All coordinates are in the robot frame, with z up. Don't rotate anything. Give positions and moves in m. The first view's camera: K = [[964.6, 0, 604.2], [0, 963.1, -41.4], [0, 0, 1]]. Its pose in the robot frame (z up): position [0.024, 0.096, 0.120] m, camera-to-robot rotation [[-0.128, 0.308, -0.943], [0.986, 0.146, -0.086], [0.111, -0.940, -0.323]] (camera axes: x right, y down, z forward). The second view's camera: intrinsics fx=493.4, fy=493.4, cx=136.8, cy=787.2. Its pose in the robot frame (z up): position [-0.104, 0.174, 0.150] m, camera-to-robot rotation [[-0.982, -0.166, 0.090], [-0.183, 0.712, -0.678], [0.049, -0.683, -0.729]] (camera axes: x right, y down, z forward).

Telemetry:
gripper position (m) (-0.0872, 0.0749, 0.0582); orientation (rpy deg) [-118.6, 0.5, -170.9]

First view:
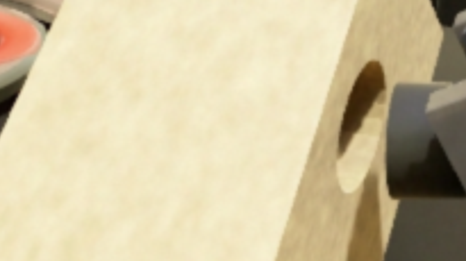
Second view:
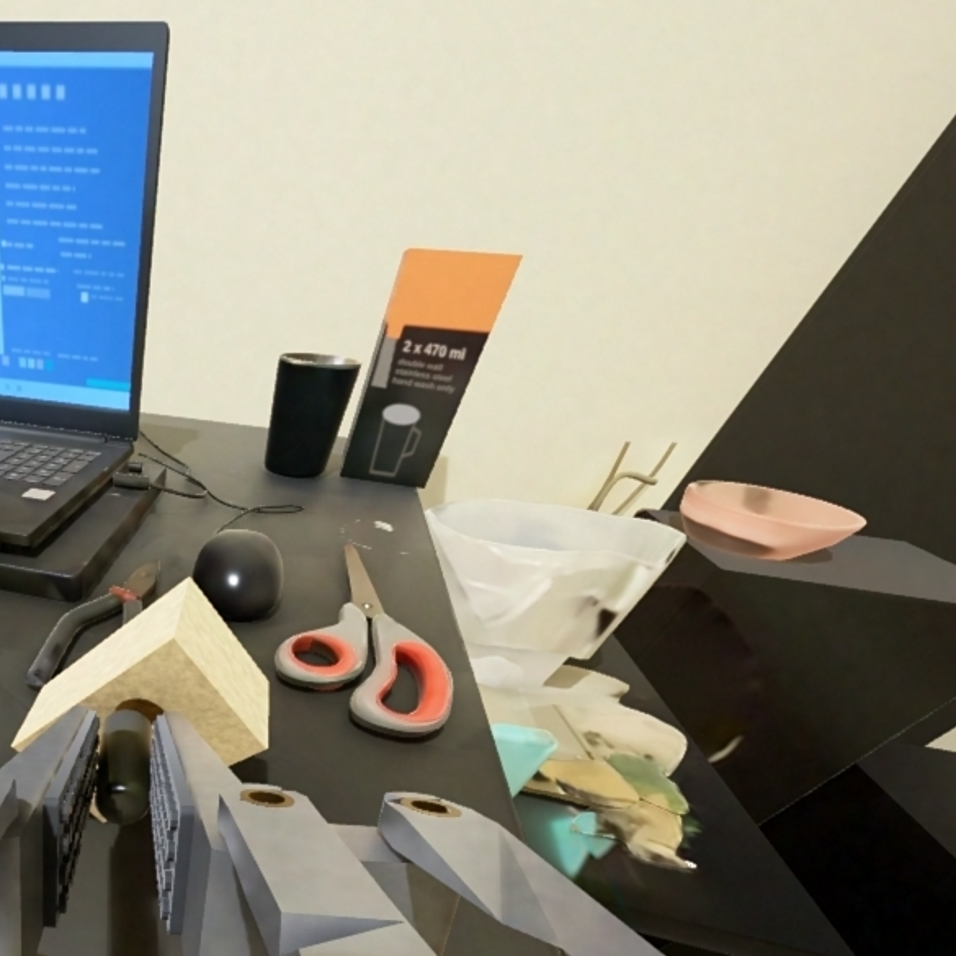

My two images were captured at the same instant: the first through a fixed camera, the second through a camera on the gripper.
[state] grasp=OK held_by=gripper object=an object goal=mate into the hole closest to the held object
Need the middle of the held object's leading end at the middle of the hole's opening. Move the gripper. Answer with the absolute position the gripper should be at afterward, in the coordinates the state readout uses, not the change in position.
(-0.0903, 0.0691, 0.0576)
